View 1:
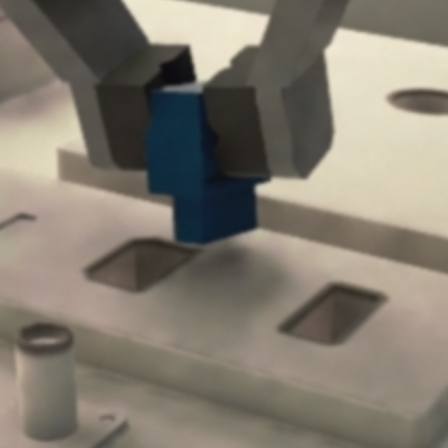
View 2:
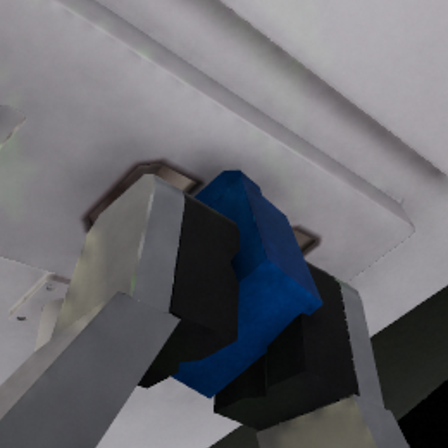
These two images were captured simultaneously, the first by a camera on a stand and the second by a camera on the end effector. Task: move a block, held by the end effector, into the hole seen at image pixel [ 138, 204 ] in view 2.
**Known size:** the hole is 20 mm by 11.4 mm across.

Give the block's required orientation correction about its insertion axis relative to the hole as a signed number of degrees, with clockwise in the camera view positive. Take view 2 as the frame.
-7.1°
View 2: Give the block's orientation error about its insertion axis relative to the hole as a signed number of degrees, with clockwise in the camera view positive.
7.1°
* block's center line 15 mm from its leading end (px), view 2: [225, 267]
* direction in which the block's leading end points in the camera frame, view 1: [0.03, 0.95, 0.30]
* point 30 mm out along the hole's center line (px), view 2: [141, 387]
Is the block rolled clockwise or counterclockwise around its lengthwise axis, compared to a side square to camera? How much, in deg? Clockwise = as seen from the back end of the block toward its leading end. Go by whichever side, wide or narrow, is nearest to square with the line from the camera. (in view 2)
33.5° counterclockwise
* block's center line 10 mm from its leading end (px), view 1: [210, 178]
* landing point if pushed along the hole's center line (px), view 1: [212, 253]
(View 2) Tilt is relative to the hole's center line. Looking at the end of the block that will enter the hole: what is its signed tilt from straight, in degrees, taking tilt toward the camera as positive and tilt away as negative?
-12.5°
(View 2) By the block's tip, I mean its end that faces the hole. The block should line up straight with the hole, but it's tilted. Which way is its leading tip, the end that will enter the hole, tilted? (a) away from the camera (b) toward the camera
a
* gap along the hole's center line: 3.6 mm
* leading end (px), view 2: [212, 204]
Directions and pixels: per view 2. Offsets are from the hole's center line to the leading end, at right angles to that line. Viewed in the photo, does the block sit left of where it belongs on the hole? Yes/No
No
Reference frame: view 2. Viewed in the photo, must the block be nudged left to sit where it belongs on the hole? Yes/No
Yes
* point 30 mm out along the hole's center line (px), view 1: [140, 94]
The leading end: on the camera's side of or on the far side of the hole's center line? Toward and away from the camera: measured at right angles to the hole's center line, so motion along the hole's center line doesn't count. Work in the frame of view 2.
camera's side
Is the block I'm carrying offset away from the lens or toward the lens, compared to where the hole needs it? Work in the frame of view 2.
It's offset toward the lens.
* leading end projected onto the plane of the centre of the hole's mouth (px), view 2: [209, 189]
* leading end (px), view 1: [213, 235]
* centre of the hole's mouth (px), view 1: [140, 261]
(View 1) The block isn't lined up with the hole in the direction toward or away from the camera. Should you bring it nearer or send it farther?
Nearer
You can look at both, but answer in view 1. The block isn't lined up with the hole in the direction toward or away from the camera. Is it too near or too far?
Too far
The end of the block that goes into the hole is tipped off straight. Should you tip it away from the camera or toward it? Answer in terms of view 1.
away
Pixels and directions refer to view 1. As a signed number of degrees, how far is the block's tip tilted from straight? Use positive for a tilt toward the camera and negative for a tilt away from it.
+12.0°
